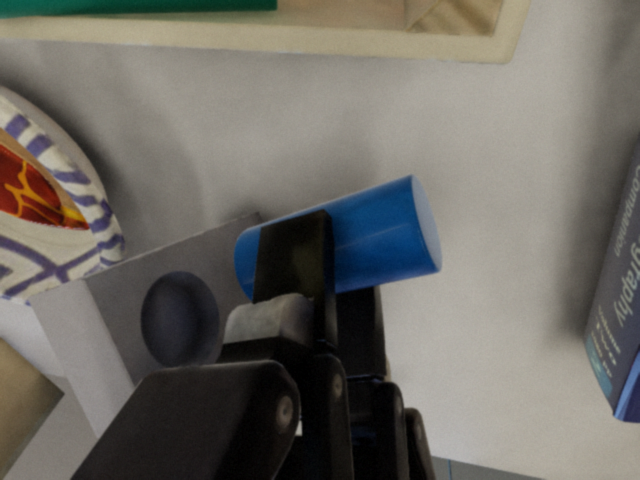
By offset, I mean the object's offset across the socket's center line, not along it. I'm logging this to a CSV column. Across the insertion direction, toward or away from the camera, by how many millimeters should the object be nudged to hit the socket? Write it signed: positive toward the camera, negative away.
15.4
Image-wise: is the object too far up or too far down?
Too far up
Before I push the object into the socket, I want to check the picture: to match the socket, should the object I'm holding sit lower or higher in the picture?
lower
